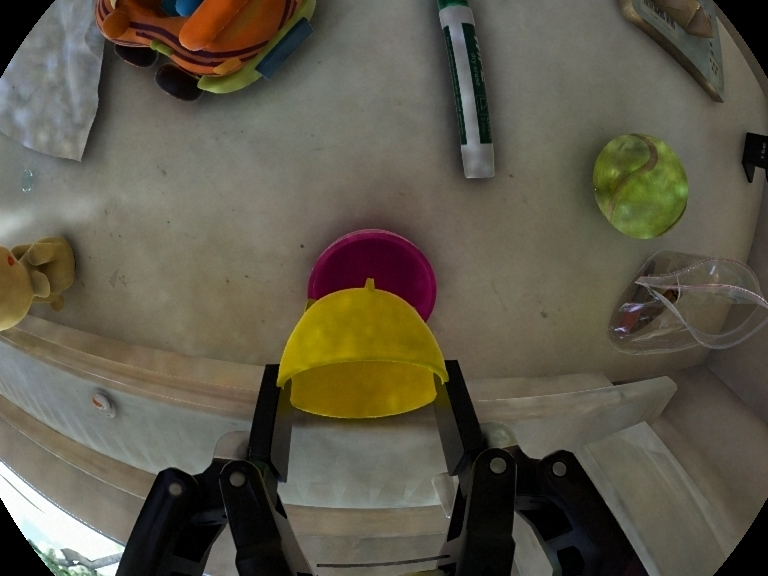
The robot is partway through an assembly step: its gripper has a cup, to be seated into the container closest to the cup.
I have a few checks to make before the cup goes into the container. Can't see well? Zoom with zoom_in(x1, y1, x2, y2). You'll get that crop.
zoom_in(240, 140, 510, 410)
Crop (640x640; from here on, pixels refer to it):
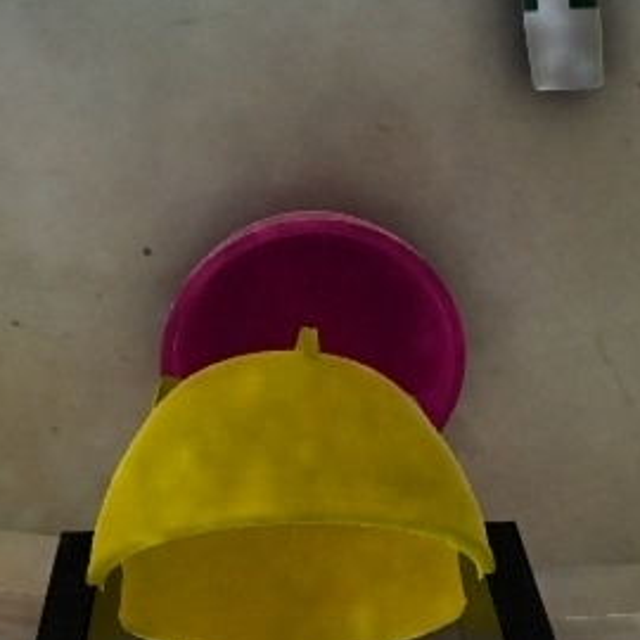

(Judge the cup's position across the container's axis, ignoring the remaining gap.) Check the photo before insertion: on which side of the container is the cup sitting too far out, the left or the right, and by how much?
The left, 6 mm

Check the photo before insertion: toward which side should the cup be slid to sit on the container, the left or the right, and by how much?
The right, 6 mm

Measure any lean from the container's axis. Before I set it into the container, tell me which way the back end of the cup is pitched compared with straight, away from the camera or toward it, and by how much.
Away from the camera by 25°

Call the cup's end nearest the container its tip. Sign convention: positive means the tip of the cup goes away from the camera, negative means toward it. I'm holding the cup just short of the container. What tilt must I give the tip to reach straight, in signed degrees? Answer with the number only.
25

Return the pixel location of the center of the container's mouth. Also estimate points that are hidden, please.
(314, 373)

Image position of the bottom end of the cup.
(284, 413)

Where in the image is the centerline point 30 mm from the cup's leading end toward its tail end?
(290, 578)

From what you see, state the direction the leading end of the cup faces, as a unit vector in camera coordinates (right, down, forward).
[-0.08, -0.76, 0.64]

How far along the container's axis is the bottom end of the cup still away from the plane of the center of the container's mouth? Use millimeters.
15 mm

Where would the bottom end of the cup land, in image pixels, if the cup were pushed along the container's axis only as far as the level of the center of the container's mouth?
(282, 374)

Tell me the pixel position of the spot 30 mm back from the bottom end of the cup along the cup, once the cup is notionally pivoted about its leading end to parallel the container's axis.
(290, 522)
